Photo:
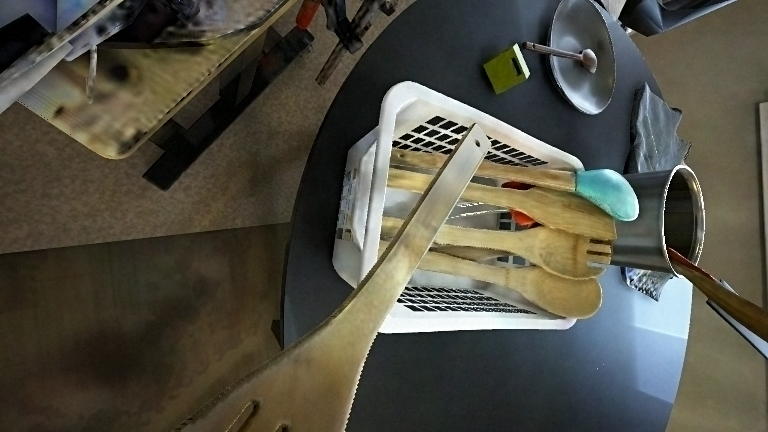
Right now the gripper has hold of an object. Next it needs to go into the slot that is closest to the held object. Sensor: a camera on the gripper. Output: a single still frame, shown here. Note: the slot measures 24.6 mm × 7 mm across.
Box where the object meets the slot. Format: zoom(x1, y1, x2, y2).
zoom(370, 40, 570, 240)
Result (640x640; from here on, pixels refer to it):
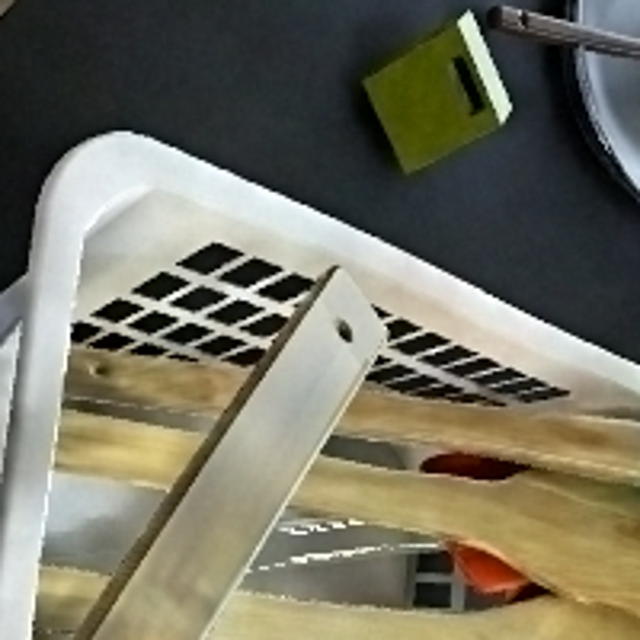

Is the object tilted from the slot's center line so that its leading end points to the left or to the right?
Right

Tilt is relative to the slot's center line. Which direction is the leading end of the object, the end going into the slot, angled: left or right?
right

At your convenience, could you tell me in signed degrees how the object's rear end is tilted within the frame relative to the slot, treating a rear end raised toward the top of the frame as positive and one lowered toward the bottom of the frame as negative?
-4°

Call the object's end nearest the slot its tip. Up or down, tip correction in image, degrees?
Down 4°

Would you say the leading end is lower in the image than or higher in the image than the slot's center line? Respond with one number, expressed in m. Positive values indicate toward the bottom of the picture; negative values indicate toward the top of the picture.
0.0060

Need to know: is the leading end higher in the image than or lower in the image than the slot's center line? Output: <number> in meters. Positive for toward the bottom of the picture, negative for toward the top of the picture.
0.0060

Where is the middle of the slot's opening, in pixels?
(465, 86)

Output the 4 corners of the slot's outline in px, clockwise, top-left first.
(444, 63), (461, 53), (486, 109), (469, 118)

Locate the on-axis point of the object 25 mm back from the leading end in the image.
(326, 347)

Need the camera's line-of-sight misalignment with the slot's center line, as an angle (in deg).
13

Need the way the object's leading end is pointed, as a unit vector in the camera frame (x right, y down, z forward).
[0.50, -0.59, 0.63]

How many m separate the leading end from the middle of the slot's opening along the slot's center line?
Can't tell exactly from nearly end-on: probably 0.1880 to 0.2370 m. A look from the side would help.

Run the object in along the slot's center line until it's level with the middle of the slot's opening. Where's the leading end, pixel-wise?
(484, 104)
